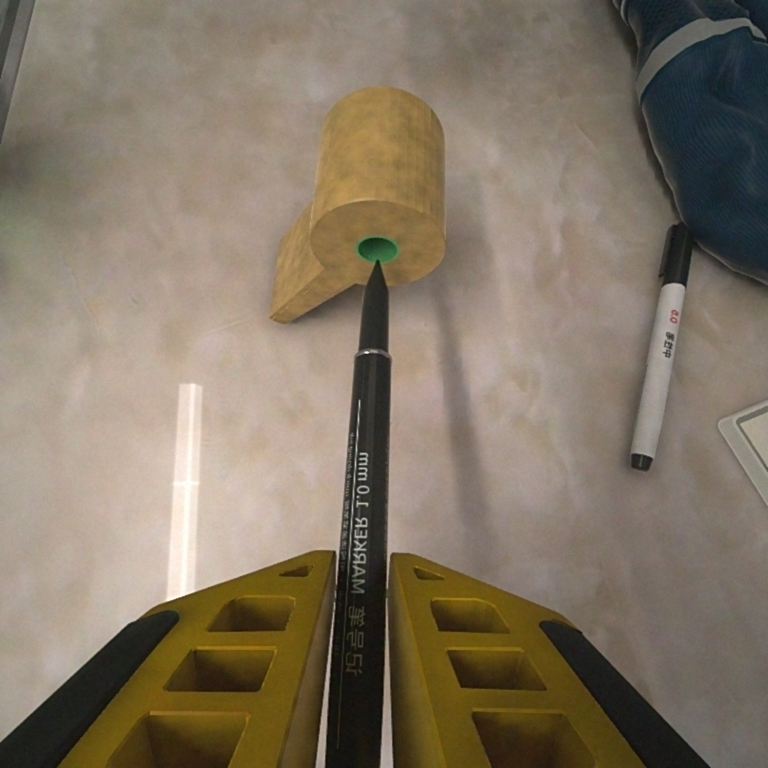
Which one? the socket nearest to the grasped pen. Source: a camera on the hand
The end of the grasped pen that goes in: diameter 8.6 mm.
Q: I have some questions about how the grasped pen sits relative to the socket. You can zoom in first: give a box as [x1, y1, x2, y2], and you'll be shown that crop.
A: [280, 220, 440, 380]
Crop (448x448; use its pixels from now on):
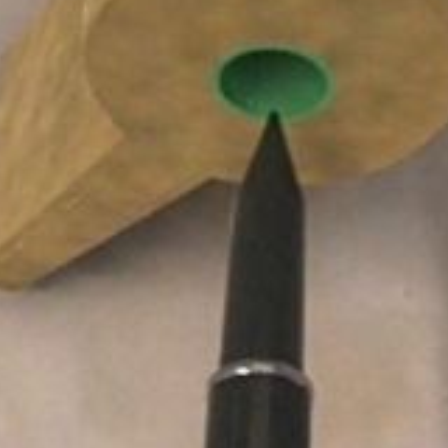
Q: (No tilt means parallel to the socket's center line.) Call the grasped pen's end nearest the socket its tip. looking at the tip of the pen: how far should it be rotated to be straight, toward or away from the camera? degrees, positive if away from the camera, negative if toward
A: -12°
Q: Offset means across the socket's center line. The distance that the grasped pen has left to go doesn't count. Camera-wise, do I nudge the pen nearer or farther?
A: farther
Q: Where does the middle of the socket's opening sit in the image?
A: [272, 84]
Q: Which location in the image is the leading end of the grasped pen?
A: [274, 109]
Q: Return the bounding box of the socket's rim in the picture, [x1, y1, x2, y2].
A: [217, 48, 327, 117]
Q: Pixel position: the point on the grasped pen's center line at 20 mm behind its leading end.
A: [267, 237]
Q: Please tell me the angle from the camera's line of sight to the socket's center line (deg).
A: 53°
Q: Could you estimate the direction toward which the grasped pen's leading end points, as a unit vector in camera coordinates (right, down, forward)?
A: [0.03, -0.86, 0.50]
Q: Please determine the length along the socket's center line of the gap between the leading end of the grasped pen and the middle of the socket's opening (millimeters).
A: 4.6 mm
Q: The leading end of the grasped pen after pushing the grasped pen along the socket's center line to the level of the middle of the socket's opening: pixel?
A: [276, 76]
